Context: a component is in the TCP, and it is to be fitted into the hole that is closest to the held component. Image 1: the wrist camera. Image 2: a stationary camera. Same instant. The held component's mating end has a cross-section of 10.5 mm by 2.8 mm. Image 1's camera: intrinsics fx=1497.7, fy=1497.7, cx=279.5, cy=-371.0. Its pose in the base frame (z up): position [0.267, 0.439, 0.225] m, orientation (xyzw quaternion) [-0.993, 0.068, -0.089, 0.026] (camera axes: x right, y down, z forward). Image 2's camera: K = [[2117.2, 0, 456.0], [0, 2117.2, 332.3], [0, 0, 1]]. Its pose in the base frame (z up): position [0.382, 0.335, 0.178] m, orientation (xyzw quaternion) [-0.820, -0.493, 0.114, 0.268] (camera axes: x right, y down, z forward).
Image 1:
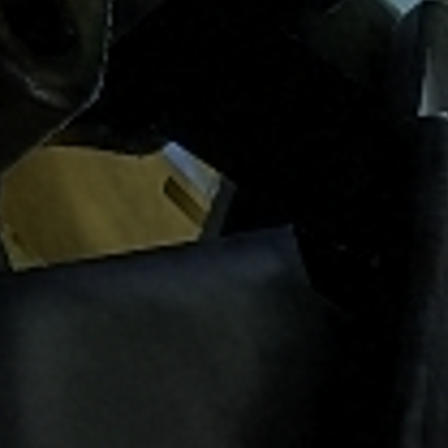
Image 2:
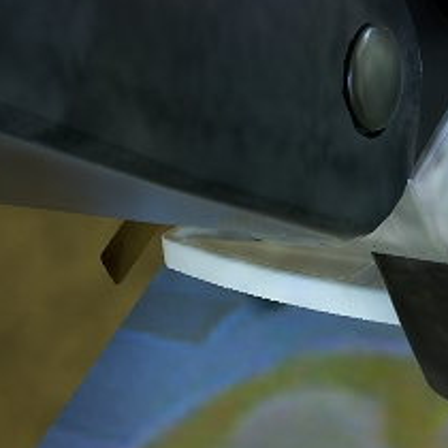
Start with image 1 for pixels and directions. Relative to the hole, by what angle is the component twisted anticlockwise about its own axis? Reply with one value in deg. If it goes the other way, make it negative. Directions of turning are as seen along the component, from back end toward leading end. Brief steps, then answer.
Across its leading end, its midline runs from (205,185) to (222,213)
Matched to the hole, that would run from (203,188) to (224,210)
So it's rolled about 25° clockwise
=> -25
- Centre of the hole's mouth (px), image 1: (196,214)
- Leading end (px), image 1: (214,199)
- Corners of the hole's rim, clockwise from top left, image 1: (168,174), (230,237), (225,255), (162,191)
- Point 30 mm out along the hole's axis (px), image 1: (370,78)
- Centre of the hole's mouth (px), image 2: (142,223)
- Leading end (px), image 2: (168,245)
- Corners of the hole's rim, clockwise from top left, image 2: (167,161), (184,192), (117,288), (98,257)
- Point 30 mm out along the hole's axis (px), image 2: (442,263)
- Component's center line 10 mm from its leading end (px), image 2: (263,258)
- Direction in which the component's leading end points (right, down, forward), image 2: [-0.85, -0.13, 0.51]
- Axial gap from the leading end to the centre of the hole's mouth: 2.2 mm
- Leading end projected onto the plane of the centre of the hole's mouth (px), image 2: (148,242)
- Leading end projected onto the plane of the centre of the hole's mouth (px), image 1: (201,208)
